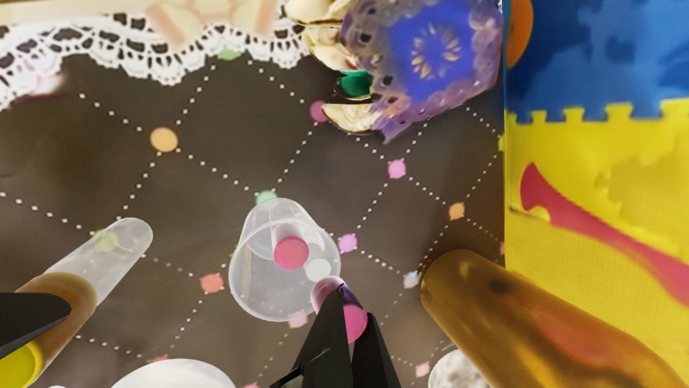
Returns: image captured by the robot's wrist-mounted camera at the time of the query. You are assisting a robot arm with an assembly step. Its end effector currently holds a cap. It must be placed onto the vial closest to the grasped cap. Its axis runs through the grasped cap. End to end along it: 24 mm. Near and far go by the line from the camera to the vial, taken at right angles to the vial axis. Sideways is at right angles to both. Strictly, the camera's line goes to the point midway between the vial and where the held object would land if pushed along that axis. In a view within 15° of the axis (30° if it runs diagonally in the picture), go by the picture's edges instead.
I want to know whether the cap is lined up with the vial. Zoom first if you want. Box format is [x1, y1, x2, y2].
[290, 240, 400, 350]
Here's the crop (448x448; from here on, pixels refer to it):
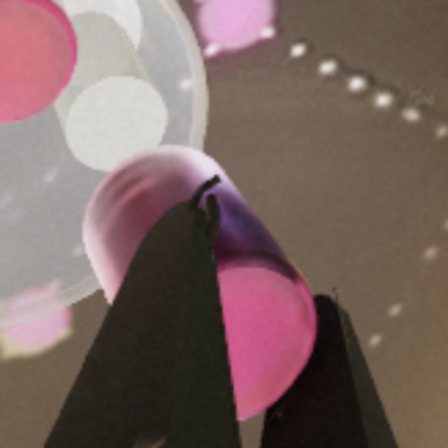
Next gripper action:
Tilt the cap's tail end 4° to the left, pivoting on its leading end. Move the cap 2.1 mm nearer to the camera. Then push it straight on.
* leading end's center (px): (160, 219)
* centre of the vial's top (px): (116, 124)
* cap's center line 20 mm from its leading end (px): (221, 322)
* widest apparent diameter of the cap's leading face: 160 px
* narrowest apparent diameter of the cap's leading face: 134 px
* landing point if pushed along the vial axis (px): (124, 137)
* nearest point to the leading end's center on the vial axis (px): (151, 204)
